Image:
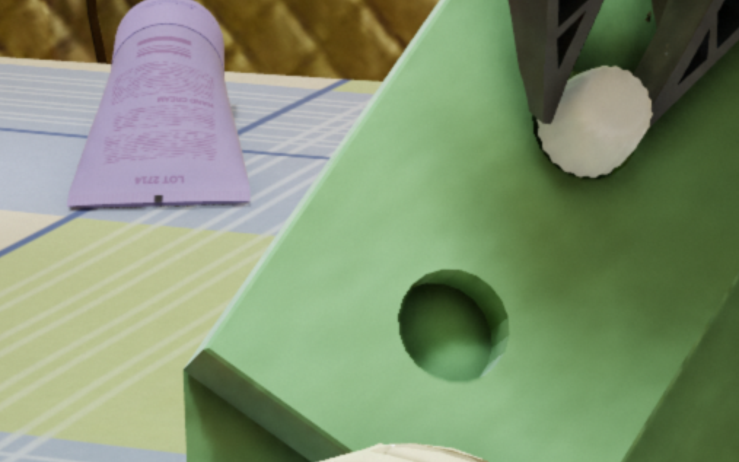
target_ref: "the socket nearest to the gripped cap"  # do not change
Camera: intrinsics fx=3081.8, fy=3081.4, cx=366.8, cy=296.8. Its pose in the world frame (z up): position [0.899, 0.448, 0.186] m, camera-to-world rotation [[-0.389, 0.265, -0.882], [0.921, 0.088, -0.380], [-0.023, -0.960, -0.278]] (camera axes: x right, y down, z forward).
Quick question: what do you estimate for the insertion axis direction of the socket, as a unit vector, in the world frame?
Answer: [-0.65, -0.59, -0.49]
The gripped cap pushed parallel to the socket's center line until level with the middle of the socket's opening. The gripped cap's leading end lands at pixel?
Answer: x=579, y=133
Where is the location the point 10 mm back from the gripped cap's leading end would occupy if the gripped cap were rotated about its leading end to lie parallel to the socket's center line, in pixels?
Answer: x=607, y=109
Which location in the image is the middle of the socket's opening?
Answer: x=585, y=125
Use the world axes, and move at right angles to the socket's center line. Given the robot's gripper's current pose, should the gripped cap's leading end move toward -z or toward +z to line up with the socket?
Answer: +z
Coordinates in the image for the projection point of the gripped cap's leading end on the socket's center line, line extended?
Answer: x=590, y=120
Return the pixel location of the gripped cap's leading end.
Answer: x=584, y=129
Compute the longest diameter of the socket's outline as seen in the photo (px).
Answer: 113
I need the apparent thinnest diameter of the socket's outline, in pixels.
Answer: 100
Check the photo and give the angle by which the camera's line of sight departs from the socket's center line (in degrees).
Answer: 27
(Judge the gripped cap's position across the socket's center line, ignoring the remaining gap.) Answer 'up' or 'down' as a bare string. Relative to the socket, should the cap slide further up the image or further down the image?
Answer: up
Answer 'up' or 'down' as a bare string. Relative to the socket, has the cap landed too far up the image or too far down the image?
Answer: down
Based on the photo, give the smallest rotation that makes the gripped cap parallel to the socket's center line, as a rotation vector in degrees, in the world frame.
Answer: [1, -1, 0]
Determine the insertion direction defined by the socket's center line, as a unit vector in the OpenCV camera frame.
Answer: [-0.28, 0.25, 0.93]
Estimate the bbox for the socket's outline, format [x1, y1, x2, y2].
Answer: [533, 71, 638, 179]
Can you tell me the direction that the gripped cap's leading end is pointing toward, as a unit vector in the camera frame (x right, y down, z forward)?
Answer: [-0.28, 0.23, 0.93]
